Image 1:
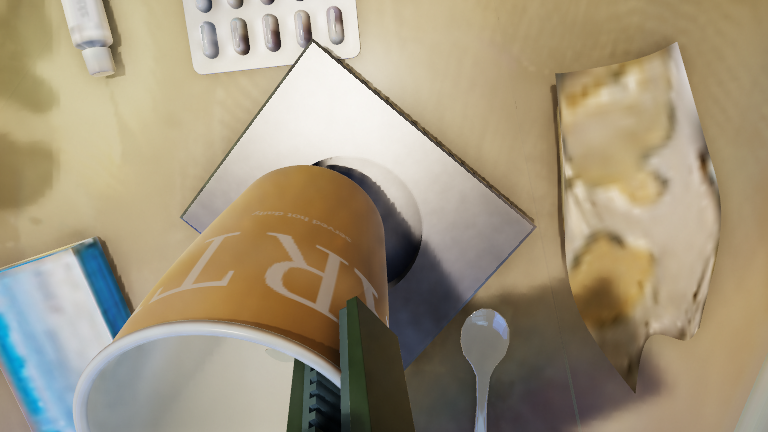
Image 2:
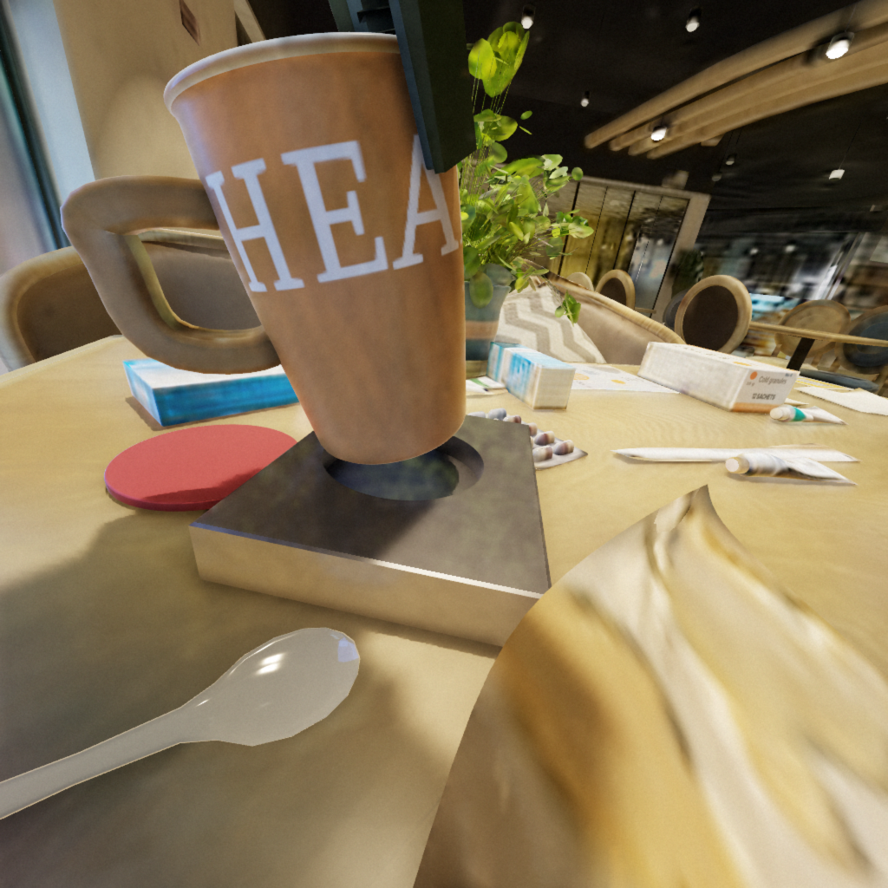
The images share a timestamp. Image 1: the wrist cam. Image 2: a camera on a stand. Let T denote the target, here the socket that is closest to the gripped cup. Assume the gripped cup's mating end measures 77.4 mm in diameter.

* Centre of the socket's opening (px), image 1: (347, 230)
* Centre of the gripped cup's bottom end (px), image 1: (310, 232)
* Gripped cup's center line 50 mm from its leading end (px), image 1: (288, 289)
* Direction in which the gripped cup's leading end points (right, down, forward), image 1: [0.05, -0.46, 0.89]
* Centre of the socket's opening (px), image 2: (405, 455)
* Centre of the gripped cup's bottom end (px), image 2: (394, 422)
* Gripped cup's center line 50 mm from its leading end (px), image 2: (371, 326)
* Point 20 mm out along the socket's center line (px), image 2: (408, 417)
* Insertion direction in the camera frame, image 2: [-0.11, 0.90, 0.42]
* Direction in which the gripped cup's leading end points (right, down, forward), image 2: [0.13, 0.83, 0.55]
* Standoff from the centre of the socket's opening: 10.2 mm
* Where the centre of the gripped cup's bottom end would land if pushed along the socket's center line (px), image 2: (393, 440)
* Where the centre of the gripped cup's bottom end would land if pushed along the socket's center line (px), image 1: (314, 227)

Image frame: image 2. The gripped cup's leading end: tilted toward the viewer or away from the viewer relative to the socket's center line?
Away

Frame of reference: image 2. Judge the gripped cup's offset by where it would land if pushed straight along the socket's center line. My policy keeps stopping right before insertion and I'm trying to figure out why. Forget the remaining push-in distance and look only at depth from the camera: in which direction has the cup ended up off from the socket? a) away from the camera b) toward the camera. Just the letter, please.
a

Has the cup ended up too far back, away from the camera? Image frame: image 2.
Yes
